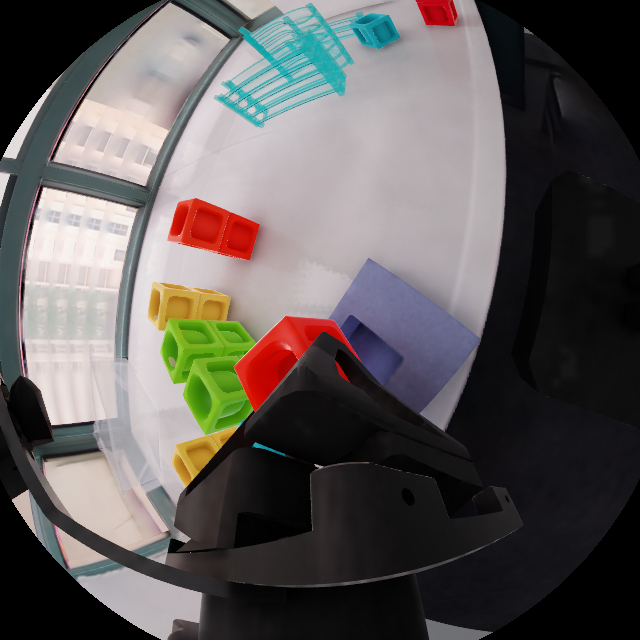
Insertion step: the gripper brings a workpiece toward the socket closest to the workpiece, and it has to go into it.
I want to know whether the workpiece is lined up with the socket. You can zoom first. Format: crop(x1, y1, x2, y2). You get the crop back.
crop(250, 250, 440, 440)
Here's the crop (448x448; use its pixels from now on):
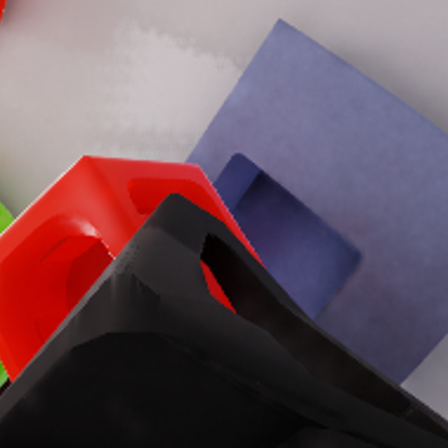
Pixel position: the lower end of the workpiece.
(180, 285)
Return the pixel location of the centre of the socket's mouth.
(250, 265)
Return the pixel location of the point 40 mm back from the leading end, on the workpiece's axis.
(76, 314)
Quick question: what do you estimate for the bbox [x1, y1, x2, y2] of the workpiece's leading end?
[82, 160, 299, 398]
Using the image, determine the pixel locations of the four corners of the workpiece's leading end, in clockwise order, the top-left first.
(82, 257), (199, 160), (299, 317), (162, 398)
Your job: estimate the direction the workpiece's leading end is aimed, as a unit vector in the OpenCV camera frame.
[0.52, 0.04, 0.86]
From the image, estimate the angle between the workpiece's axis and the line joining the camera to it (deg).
31°
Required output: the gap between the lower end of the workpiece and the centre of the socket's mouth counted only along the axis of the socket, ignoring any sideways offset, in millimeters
24.2 mm
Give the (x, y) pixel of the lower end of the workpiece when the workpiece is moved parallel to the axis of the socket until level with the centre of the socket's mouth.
(223, 273)
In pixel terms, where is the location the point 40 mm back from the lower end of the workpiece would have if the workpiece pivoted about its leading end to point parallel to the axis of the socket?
(73, 314)
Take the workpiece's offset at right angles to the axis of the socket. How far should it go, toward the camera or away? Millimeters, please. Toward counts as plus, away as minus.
+8.6 mm
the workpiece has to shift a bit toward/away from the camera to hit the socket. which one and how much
toward, 8.6 mm
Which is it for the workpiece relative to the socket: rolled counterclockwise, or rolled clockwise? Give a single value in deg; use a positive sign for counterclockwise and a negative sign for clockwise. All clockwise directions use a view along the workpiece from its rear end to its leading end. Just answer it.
-17
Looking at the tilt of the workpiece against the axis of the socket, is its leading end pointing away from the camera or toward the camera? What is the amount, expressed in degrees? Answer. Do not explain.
Away, 1°
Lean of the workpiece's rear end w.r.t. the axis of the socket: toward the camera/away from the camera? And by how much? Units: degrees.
Toward, 1°
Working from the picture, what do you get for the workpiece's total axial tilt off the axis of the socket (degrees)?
1°
